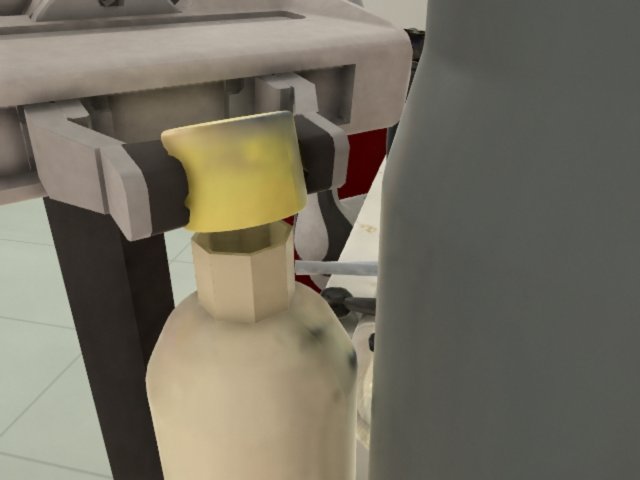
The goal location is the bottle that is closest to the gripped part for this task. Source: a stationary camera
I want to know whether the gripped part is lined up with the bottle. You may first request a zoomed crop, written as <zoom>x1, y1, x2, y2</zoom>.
<zoom>130, 90, 410, 370</zoom>
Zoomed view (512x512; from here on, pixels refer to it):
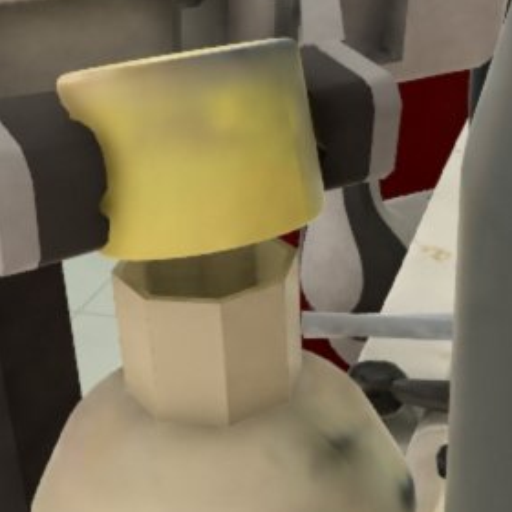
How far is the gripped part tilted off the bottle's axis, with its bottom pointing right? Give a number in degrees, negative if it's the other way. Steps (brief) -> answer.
Bottom at [211, 230]
20 mm back along its center line: [184, 91]
If it were straight, that would be at [201, 95]
The difference has a component of 16.9 px left
At about 7.35 px/mm, that's 16.9 / 7.35 = 2.3 mm
Its tail end leans asin(2.3 / 20) = 7° that way, so its bottom points right
Final answer: +7
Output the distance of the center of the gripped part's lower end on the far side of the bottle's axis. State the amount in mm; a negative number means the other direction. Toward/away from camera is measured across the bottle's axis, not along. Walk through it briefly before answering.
Bottom at [211, 230], bottle at [206, 260]
Gap along the axis ≈ 7.5 mm
Pushed straight on, it lands at [215, 276]
Its miss has a component of 16.5 px to the near side
Scale that way ≈ 2.99 px/mm
Offset = 16.5 / 2.99 = 5.5 mm
Final answer: -5.5
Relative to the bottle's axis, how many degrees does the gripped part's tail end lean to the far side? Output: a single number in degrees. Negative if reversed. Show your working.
If it were straight, the gripped part would be seen about 65° from end-on
It's seen about 79° from end-on
Its tail end leans 79 - 65 = 14° to the far side, so its bottom points to the near side
Final answer: +14
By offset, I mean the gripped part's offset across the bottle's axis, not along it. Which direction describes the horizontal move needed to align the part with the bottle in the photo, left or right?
Left
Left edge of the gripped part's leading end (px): [93, 251]
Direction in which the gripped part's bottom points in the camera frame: [0.15, 0.96, 0.25]
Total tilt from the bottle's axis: 15 deg
